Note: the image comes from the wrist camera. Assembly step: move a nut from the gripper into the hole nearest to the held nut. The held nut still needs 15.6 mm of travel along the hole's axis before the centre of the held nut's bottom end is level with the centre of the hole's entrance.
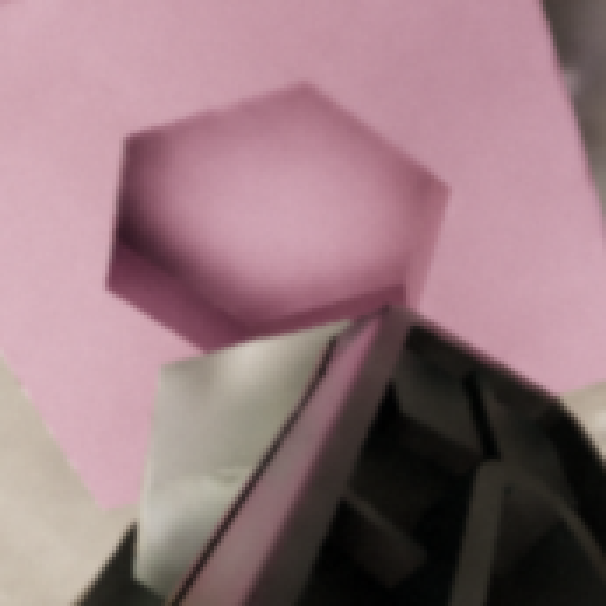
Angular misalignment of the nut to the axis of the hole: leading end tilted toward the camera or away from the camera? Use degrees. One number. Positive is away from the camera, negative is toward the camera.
-7
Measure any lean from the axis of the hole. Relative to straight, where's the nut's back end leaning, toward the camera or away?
It's leaning away from the camera.
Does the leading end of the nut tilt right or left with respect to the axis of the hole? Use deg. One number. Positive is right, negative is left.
0
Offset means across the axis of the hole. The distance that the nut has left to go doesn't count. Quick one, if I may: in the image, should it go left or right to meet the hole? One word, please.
left
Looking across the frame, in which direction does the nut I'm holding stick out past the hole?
To the right.
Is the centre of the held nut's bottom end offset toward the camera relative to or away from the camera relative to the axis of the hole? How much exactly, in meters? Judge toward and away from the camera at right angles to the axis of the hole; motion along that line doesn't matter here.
away, 0.003 m
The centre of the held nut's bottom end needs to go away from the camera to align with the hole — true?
no
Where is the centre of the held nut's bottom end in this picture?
[309, 433]
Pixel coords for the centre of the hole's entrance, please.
[273, 241]
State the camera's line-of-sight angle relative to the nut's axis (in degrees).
51°
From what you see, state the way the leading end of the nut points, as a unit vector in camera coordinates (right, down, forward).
[-0.01, -0.54, 0.84]
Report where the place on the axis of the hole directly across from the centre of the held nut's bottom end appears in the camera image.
[271, 398]
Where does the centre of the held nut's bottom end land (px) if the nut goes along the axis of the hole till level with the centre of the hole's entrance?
[307, 275]
